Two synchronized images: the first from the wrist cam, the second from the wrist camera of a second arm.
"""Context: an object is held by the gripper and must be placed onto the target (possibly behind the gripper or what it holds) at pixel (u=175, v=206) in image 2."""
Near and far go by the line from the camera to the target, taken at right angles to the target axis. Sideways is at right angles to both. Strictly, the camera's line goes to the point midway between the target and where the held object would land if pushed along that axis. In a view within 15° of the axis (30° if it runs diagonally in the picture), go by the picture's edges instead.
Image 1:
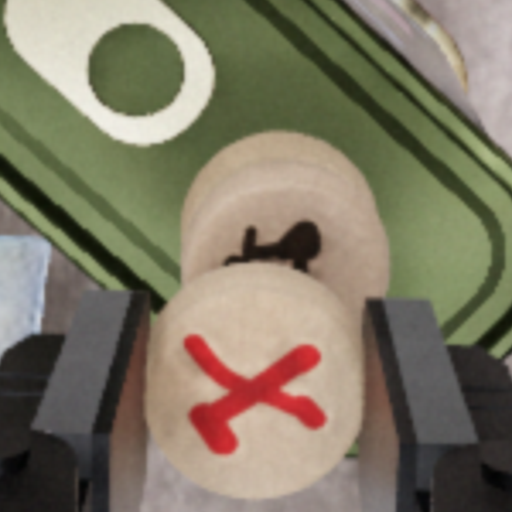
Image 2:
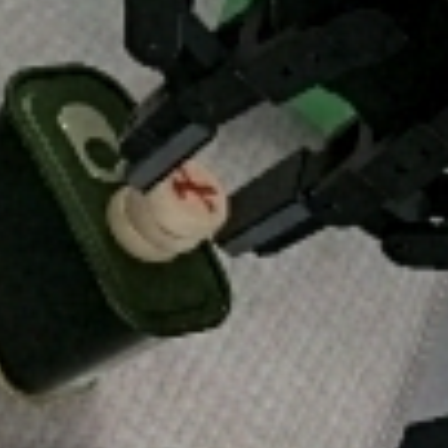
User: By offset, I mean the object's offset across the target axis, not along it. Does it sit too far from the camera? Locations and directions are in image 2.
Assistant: No.
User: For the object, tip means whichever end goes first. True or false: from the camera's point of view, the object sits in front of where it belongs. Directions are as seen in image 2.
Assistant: True
